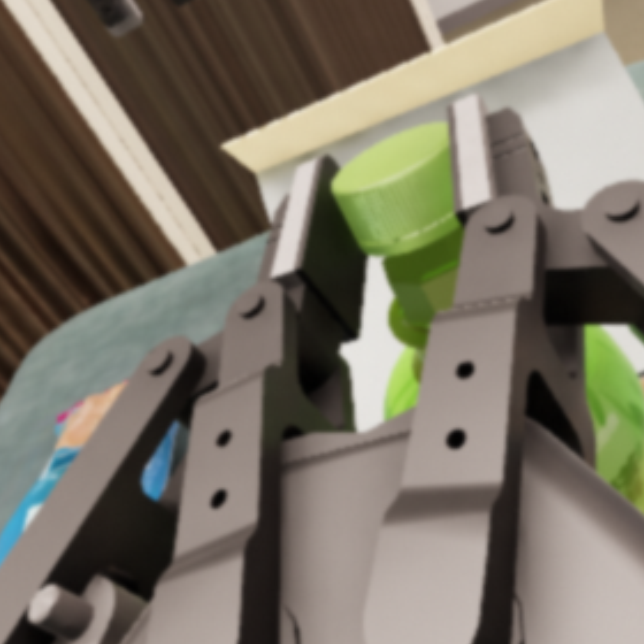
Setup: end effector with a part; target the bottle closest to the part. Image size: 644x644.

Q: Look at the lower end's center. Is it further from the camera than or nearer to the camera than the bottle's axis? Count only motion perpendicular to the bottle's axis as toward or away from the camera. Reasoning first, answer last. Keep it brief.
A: Lower end at (422, 216), bottle at (430, 250)
Gap along the axis ≈ 10.9 mm
Pushed straight on, it lands at (441, 255)
Its miss has a component of 9.4 px nearer to the camera
Scale that way ≈ 2.3 px/mm
Offset = 9.4 / 2.3 = 4.1 mm
Final answer: nearer

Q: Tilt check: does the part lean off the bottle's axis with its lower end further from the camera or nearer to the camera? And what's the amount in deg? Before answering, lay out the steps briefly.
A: Lower end at (422, 216)
10 mm back along its center line: (403, 177)
If it were straight, that would be at (404, 179)
The difference has a component of 2.5 px further from the camera
At about 1.98 px/mm, that's 2.5 / 1.98 = 1.3 mm
Its top leans asin(1.3 / 10) = 7° that way, so its lower end points nearer to the camera
Final answer: nearer, 7°
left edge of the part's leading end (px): (361, 248)
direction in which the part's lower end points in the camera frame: [0.43, 0.84, 0.33]
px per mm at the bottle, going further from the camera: 2.3
